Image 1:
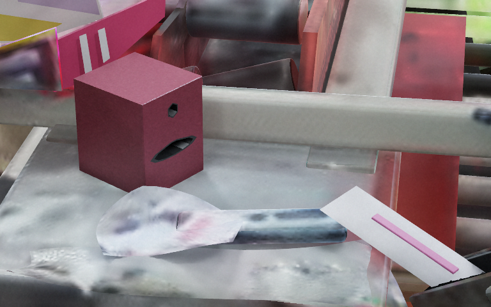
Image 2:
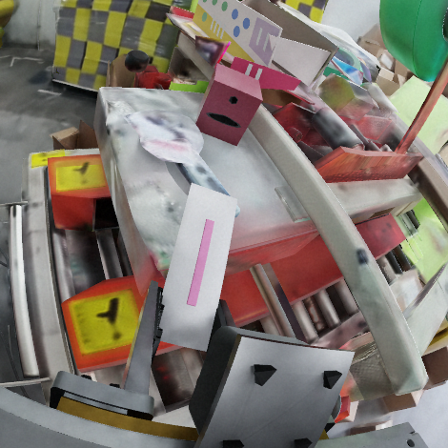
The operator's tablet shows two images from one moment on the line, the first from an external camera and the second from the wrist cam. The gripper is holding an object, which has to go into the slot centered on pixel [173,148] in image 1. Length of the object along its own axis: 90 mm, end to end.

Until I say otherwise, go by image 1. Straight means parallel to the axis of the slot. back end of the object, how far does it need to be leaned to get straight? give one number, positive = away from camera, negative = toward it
-9°
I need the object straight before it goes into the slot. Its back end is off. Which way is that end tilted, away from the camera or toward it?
Away from the camera.
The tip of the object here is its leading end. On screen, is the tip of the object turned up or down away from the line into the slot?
up
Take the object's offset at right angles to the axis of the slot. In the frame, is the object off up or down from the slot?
up
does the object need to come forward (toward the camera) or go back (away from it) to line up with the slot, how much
back, 12 mm
